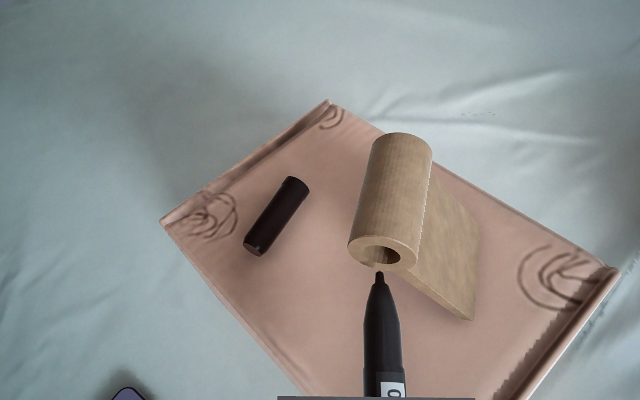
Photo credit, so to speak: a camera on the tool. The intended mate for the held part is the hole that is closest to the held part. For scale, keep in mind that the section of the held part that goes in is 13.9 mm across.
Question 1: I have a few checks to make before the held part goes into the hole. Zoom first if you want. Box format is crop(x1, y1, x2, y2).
crop(260, 200, 460, 400)
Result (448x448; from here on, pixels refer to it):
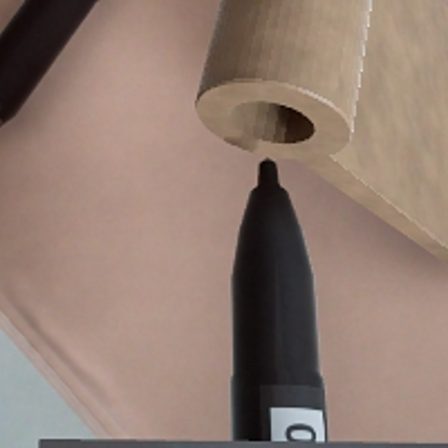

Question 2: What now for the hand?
Swing the held part's tail end 13° to the left and 3° toward the viewer, pivoting on its leading end. Move the held part 7 mm toward the viewer. Then slide it straight in.

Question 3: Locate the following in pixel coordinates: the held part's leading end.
[267, 156]

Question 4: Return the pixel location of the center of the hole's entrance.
[272, 123]

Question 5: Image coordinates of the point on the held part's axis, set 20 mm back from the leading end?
[272, 268]

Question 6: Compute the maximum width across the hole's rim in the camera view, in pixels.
87 px

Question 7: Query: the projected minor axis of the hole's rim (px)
39 px

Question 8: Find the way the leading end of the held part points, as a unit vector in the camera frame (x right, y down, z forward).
[0.03, -0.86, 0.50]

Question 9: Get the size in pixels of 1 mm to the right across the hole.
5.8

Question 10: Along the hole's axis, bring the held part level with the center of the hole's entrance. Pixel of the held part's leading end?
[270, 140]

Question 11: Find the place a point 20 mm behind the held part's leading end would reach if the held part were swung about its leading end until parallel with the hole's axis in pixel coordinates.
[246, 263]
